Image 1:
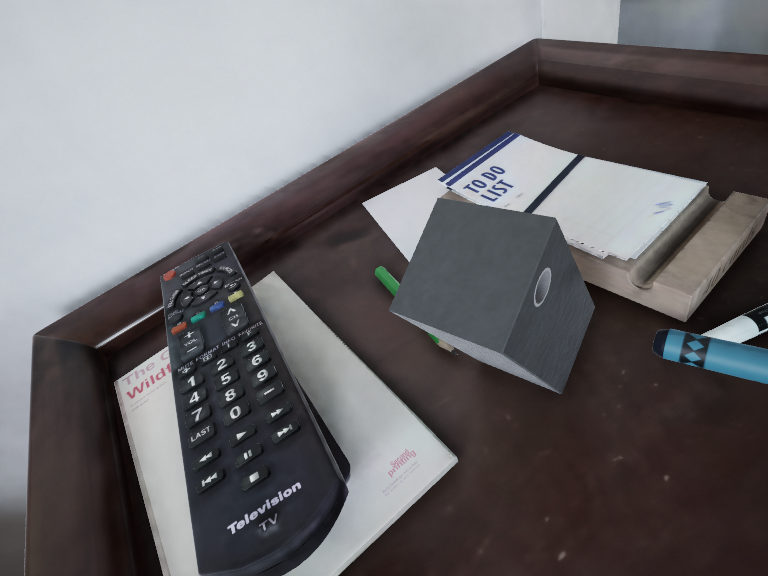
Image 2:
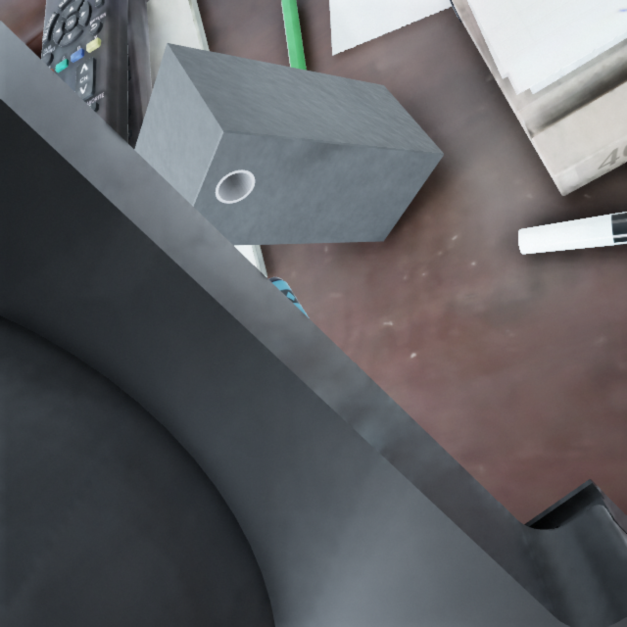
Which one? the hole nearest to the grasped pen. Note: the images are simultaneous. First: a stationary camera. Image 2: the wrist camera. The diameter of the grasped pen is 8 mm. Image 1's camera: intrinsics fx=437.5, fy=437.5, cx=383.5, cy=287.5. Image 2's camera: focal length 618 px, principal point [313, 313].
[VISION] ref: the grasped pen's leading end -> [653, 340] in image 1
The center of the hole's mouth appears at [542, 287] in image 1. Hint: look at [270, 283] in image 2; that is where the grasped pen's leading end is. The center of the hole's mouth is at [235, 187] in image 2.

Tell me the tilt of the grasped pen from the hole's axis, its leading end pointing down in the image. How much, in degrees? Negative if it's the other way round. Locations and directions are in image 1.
4
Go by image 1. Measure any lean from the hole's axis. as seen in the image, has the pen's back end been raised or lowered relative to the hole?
it's been raised.
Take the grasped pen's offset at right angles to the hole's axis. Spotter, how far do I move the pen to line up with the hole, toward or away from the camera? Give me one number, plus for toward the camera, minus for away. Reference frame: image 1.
-3.0 mm
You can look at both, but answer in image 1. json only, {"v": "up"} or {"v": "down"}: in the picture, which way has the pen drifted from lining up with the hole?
{"v": "down"}
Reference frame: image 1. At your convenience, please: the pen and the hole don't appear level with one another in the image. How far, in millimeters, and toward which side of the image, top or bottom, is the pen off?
Toward the bottom, 6.0 mm
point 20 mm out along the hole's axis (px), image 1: [611, 305]
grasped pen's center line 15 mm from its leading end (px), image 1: [724, 356]
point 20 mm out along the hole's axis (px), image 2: [264, 234]
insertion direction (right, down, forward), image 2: [-0.46, -0.76, 0.46]
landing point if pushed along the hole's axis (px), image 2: [223, 203]
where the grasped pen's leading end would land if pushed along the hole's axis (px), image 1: [534, 305]
